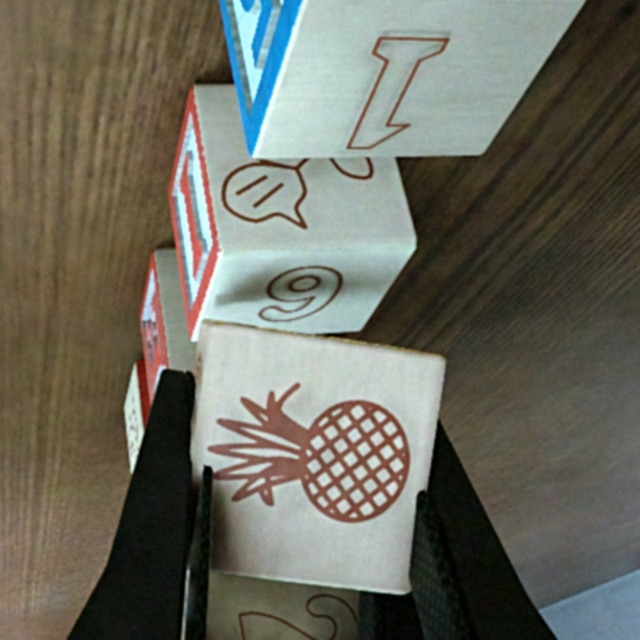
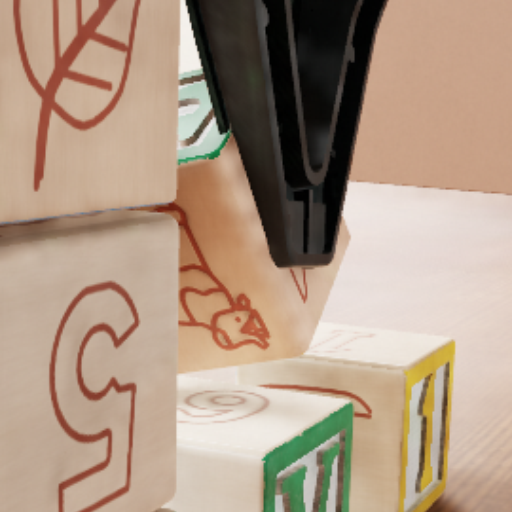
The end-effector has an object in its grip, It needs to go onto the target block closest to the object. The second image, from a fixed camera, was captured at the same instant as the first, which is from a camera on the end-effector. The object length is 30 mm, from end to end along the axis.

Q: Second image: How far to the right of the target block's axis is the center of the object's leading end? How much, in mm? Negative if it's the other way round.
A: 3
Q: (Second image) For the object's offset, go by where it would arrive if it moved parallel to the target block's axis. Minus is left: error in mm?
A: 3 mm
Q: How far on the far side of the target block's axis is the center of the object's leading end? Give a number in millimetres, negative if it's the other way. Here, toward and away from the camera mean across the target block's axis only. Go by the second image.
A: 12
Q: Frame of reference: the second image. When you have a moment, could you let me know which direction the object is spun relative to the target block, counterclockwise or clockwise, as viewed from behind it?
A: Counterclockwise
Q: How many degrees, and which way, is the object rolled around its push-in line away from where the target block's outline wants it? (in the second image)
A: 6° counterclockwise.
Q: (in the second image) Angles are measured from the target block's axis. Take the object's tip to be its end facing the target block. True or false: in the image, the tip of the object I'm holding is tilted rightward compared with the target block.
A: True
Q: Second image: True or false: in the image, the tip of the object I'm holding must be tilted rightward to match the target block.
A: False
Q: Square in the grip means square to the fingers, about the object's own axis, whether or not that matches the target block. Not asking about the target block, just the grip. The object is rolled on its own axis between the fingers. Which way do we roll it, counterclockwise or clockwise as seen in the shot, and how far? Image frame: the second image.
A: Clockwise, 3°
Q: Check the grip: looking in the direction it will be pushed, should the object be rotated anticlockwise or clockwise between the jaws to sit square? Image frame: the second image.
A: It should be rotated clockwise between the jaws.
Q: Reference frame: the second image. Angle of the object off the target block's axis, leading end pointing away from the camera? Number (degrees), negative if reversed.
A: 20
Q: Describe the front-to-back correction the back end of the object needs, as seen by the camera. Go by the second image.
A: Leaning away from the camera
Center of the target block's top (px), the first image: (298, 298)
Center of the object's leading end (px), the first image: (313, 335)
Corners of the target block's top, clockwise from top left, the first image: (217, 253), (421, 245), (361, 333), (188, 345)
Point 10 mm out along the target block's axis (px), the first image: (309, 358)
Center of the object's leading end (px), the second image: (236, 307)
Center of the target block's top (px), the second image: (212, 408)
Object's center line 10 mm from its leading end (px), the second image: (208, 249)
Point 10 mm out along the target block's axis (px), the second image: (214, 335)
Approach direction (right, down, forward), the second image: [-0.05, 0.97, 0.22]
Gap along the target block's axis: 12 mm
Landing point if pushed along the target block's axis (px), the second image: (234, 386)
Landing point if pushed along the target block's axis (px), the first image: (298, 261)
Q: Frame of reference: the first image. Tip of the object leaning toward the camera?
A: Yes
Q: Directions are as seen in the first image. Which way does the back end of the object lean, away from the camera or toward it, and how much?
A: Away from the camera, 23 degrees.
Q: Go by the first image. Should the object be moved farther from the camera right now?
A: Yes
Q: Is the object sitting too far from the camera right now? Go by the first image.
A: No
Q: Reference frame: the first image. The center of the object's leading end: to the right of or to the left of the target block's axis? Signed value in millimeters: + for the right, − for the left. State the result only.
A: 1
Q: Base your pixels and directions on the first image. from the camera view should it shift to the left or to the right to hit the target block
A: to the left
